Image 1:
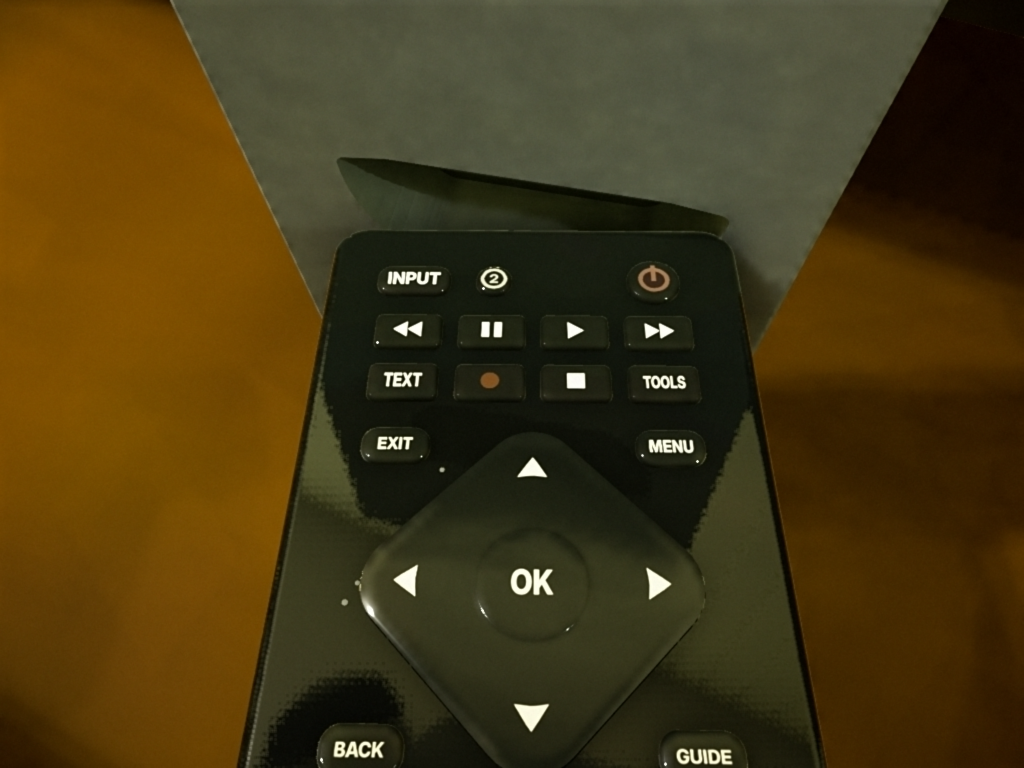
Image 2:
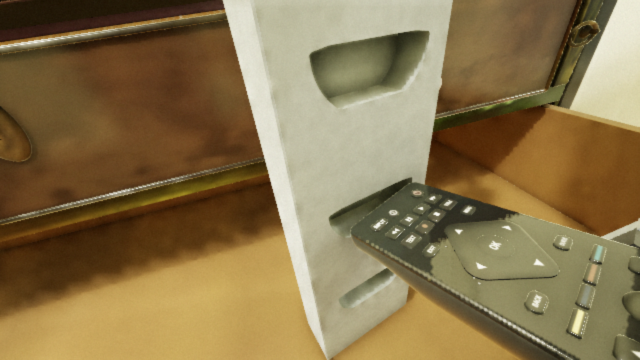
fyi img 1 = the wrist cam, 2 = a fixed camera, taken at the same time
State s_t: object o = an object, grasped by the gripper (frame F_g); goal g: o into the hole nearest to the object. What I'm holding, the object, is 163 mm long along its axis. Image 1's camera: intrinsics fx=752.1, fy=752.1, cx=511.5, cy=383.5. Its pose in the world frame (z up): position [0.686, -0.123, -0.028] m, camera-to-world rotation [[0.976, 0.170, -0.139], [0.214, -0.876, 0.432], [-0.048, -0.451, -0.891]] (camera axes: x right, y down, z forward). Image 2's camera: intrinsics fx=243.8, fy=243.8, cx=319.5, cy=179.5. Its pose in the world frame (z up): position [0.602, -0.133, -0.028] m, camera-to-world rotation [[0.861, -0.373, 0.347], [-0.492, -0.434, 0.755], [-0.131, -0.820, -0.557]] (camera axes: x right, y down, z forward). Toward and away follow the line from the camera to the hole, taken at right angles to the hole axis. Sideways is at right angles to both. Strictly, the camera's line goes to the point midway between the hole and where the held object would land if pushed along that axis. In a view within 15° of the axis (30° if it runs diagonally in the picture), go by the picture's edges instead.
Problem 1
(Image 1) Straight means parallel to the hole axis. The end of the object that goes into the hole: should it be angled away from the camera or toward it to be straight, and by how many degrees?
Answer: Toward the camera, 7.9°

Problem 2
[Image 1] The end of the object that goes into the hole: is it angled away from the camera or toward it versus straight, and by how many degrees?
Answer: Away from the camera, 7.9°

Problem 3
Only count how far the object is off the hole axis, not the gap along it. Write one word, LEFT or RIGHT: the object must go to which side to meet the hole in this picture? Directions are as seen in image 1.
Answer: LEFT

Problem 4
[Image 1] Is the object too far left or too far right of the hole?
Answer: right

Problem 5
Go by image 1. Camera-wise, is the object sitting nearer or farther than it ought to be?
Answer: farther

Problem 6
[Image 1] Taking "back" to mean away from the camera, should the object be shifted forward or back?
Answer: forward

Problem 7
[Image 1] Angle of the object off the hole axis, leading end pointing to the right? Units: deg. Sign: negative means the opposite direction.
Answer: -10.3

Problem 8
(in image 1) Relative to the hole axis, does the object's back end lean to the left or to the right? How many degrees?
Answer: 10.3° right
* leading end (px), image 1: [532, 272]
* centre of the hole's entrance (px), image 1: [527, 231]
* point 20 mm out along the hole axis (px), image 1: [497, 344]
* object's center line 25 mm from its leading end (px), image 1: [532, 416]
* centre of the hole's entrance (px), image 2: [373, 209]
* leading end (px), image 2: [383, 216]
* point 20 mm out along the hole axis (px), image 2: [400, 231]
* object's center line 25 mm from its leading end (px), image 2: [427, 236]
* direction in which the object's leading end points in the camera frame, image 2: [-0.64, -0.27, 0.72]
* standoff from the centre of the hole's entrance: 0.55 cm
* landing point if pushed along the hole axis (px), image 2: [376, 211]
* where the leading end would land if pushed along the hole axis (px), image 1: [540, 243]
